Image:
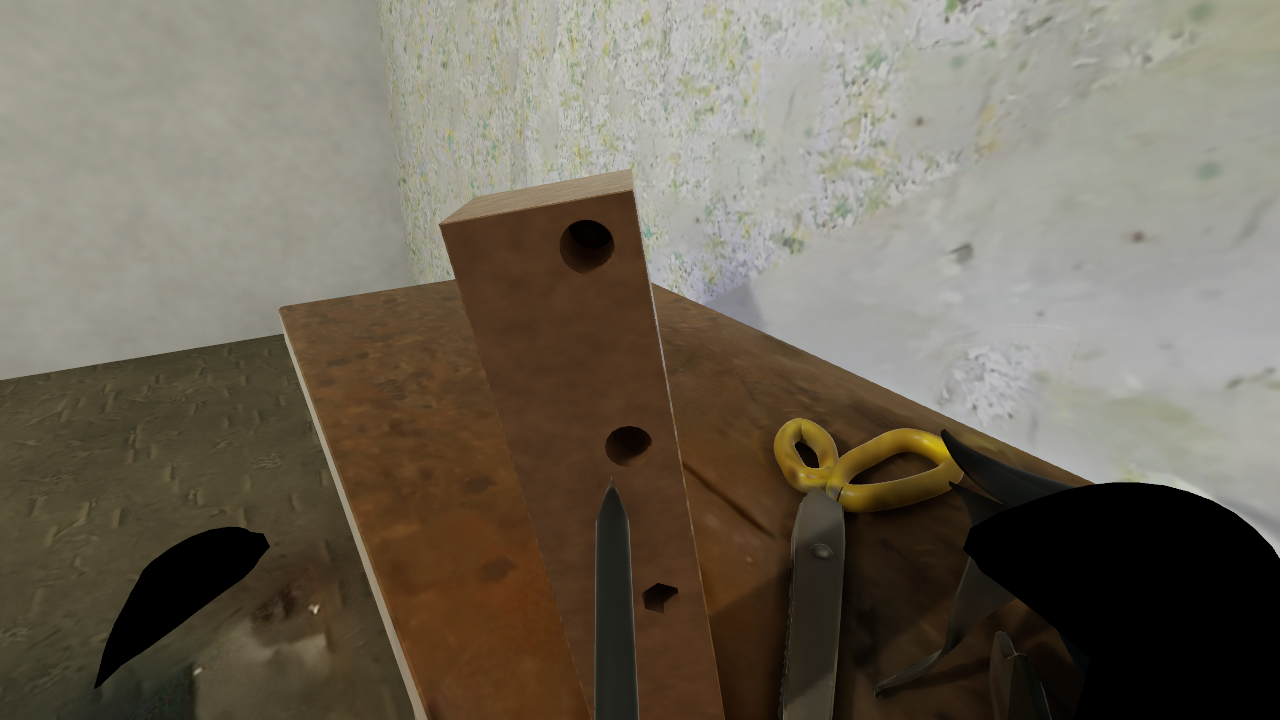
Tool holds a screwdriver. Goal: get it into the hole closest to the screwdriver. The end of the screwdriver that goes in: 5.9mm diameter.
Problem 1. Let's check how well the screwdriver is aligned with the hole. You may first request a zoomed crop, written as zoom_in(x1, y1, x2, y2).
zoom_in(490, 360, 750, 620)
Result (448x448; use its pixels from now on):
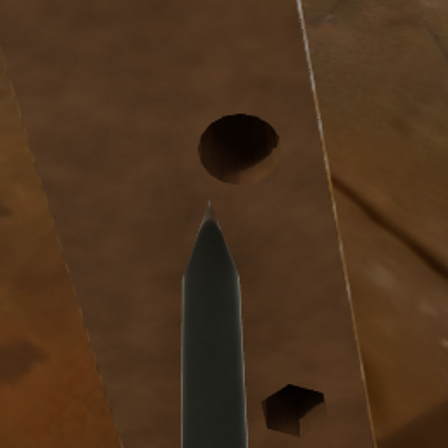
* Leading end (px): (209, 199)
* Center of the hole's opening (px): (239, 149)
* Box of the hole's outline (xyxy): [198, 114, 280, 184]
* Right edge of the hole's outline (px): (281, 150)
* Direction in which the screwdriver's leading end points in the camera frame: [-0.06, -0.54, 0.84]
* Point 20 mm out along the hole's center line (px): (240, 248)
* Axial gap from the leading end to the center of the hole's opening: 13 mm
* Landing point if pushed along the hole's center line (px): (211, 140)
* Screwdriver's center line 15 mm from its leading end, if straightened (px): (205, 285)

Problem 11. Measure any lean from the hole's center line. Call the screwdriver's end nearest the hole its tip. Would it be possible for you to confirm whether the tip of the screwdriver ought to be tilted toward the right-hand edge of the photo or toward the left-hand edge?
It ought to be tilted toward the right-hand edge.

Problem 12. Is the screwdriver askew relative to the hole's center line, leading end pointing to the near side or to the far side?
Near side

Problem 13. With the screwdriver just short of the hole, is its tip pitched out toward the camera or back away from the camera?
Out toward the camera

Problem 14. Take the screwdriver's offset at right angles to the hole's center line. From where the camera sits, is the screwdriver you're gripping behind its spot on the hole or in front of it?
In front

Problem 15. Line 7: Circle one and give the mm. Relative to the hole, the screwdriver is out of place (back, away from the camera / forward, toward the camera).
Forward, toward the camera, 1 mm
